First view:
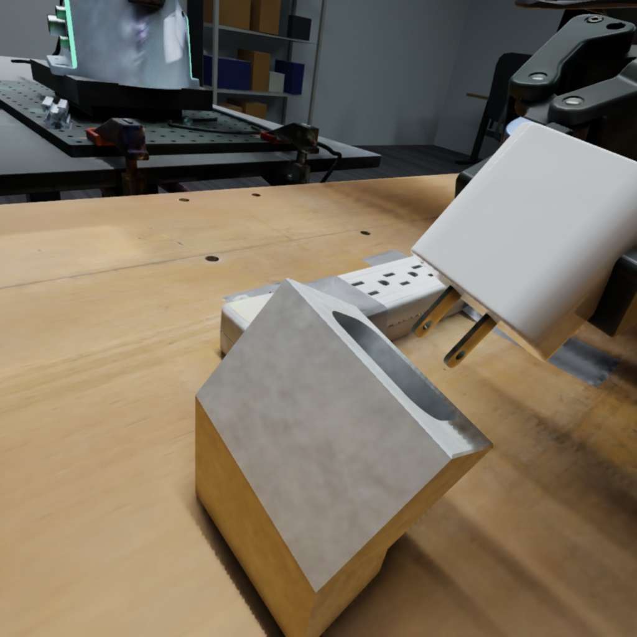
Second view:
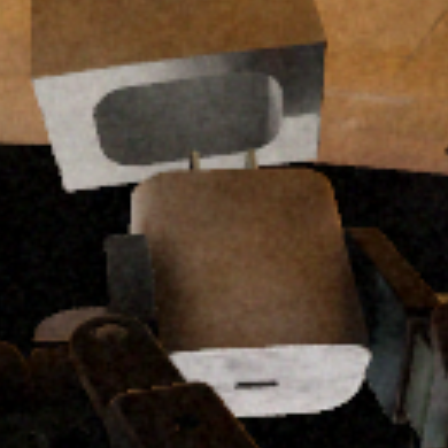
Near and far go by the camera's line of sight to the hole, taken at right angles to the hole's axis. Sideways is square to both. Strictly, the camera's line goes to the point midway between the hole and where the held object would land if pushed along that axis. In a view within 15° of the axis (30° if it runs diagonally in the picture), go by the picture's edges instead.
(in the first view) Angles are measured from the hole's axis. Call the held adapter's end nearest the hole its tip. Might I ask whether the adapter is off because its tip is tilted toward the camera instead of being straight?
Yes
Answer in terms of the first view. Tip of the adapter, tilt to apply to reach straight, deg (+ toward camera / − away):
-4°
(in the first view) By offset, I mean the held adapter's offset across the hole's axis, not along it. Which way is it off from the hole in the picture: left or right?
Right
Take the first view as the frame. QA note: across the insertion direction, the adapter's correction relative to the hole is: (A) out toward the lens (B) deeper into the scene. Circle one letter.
B
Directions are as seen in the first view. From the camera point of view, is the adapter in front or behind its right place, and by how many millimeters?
In front, 3 mm
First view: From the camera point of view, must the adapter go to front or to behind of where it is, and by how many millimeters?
To behind, 3 mm
